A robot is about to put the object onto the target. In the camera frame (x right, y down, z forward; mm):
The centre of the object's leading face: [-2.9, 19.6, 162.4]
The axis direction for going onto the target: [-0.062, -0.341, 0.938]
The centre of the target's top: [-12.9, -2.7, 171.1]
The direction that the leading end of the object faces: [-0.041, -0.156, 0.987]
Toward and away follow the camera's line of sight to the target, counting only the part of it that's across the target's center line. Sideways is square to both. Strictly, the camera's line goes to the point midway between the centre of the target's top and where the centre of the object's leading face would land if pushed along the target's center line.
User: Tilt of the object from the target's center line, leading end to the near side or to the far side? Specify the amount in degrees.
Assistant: Far side, 11 deg

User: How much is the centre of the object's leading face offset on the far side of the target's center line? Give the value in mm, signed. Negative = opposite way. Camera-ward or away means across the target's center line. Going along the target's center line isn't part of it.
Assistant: +18

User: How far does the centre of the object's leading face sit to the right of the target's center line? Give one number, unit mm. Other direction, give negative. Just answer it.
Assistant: +8

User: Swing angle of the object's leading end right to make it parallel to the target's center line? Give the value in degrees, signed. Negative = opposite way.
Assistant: -1
